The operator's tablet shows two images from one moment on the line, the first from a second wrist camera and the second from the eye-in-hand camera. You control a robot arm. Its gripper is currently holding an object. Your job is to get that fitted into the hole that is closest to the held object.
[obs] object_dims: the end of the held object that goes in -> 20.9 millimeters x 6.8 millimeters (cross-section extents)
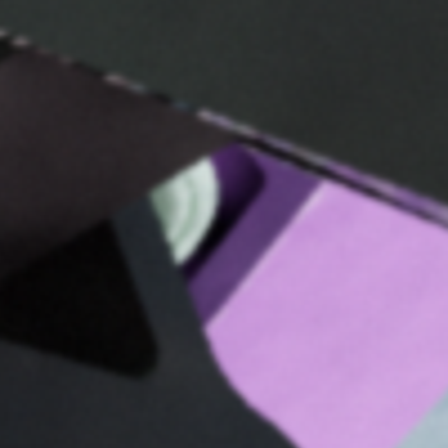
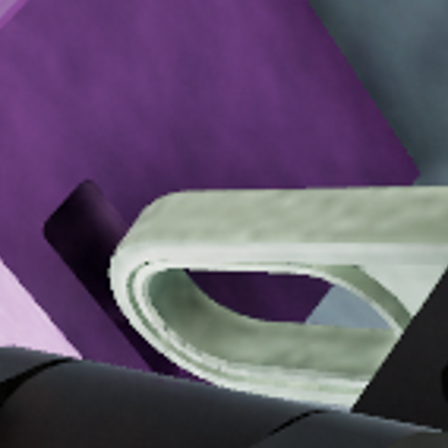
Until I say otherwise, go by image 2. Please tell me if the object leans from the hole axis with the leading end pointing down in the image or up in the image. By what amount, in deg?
1° down
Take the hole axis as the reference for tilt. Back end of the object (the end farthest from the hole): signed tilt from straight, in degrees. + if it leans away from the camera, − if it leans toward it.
12°
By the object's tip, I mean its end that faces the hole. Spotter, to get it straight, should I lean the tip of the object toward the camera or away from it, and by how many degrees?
Away from the camera, 12°
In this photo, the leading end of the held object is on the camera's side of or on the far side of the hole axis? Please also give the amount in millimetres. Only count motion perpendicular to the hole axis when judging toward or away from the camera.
0.1 mm to the far side
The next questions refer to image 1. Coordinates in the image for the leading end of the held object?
(180, 232)
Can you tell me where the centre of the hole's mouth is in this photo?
(187, 235)
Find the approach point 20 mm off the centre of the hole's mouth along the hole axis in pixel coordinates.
(19, 208)
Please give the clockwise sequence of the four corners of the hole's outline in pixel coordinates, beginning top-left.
(233, 125), (270, 180), (143, 342), (111, 285)
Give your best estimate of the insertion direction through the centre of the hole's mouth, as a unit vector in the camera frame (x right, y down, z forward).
[0.77, 0.19, 0.61]
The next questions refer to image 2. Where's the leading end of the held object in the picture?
(138, 290)
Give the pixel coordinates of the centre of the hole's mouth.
(129, 285)
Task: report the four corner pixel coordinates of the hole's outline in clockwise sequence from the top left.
(88, 173), (214, 336), (169, 391), (38, 229)
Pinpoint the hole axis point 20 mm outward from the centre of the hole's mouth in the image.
(267, 294)
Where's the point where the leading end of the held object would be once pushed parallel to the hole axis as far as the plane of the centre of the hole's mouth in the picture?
(130, 290)
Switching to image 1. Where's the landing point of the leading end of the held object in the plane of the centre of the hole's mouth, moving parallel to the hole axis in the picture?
(191, 234)
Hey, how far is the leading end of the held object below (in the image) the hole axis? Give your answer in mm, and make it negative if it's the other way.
-0.1
